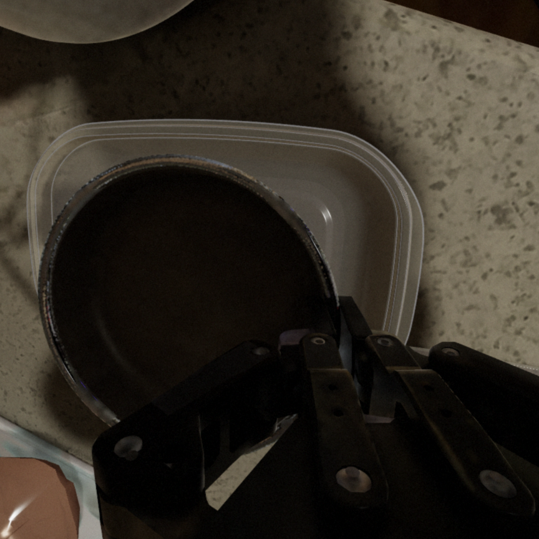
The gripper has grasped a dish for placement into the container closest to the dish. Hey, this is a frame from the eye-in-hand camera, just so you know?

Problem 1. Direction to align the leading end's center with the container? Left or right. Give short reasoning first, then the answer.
Leading end at (199, 300), container at (198, 264)
Gap along the axis ≈ 43.7 mm
Pushed straight in, it lands at (229, 275)
Its miss has a component of 31.2 px right
Scale that way ≈ 1.61 px/mm
Offset = 31.2 / 1.61 = 19.4 mm
Answer: left
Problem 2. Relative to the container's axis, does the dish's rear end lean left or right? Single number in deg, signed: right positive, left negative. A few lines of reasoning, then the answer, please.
Leading end at (199, 300)
20 mm back along its center line: (183, 314)
If it were straight, that would be at (181, 315)
The difference has a component of 1.9 px right
At about 2.13 px/mm, that's 1.9 / 2.13 = 0.9 mm
Its rear end leans asin(0.9 / 20) = 3° that way, so its leading end points left
Answer: 3
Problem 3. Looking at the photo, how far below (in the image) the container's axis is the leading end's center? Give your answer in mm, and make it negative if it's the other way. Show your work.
Leading end at (199, 300), container at (198, 264)
Gap along the axis ≈ 43.7 mm
Pushed straight in, it lands at (229, 275)
Its miss has a component of 9.4 px toward the bottom of the picture
Scale that way ≈ 1.65 px/mm
Offset = 9.4 / 1.65 = 5.7 mm
Answer: 5.7
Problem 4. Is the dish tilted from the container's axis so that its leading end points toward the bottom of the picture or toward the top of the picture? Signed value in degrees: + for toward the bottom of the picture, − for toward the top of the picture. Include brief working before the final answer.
Leading end at (199, 300)
20 mm back along its center line: (183, 314)
If it were straight, that would be at (181, 315)
The difference has a component of 0.8 px toward the top of the picture
At about 2.16 px/mm, that's 0.8 / 2.16 = 0.4 mm
Its rear end leans asin(0.4 / 20) = 1° that way, so its leading end points toward the bottom of the picture
Answer: 1
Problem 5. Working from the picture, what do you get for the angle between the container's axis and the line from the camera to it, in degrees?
28°
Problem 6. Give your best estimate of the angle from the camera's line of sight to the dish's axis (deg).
28°
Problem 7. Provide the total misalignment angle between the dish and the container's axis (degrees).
3°
